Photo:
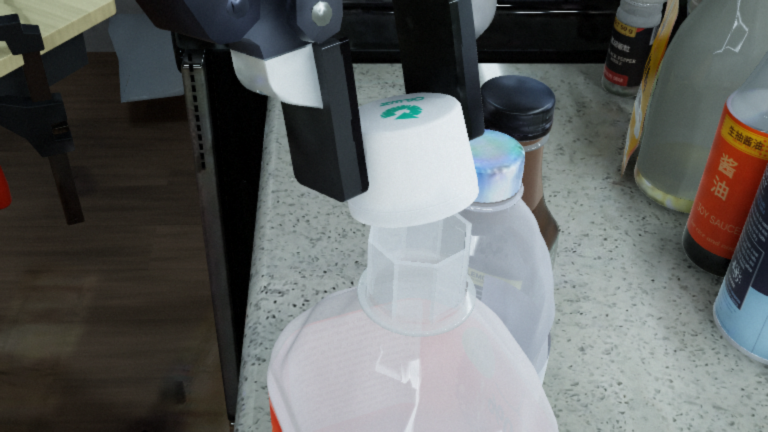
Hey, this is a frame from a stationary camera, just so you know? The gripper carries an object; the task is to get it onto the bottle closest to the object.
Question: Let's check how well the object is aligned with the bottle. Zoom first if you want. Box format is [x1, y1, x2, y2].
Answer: [300, 80, 530, 310]
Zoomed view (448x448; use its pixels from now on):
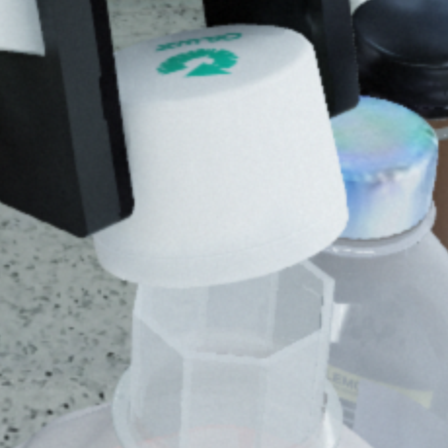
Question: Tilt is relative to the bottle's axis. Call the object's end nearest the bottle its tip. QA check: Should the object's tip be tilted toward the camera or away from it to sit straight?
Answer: The tip should be tilted 14.7° away from the camera.
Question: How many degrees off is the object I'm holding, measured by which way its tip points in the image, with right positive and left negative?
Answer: 13.2°
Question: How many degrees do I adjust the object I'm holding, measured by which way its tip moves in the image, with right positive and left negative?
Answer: -13.2°
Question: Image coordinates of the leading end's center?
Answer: (221, 233)
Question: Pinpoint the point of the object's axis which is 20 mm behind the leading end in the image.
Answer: (194, 87)
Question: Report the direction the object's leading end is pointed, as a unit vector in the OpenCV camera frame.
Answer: [0.18, 0.90, 0.40]
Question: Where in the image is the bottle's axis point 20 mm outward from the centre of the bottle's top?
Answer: (244, 174)
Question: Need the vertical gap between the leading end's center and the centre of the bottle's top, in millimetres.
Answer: 10.4 mm
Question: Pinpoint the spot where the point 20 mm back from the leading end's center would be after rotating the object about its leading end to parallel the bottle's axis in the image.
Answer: (230, 103)
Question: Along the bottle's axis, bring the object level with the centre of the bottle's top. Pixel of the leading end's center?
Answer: (217, 294)
